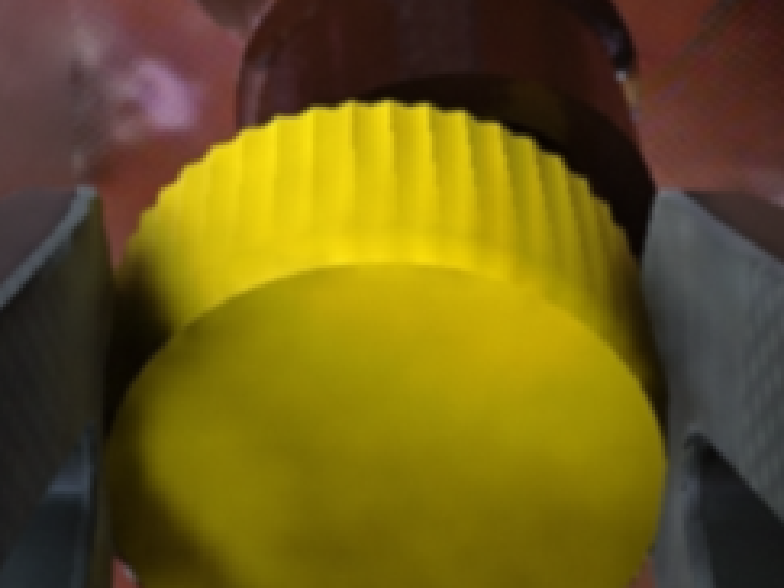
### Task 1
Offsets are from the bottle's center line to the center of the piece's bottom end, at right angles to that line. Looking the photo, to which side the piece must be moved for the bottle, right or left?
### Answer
Right
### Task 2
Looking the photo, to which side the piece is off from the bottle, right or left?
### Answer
Left
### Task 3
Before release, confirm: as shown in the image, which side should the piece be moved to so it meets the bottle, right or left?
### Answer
Right
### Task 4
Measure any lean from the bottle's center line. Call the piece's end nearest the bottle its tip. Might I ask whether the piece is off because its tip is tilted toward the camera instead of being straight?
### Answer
No
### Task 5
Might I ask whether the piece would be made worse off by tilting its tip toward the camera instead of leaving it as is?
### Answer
No
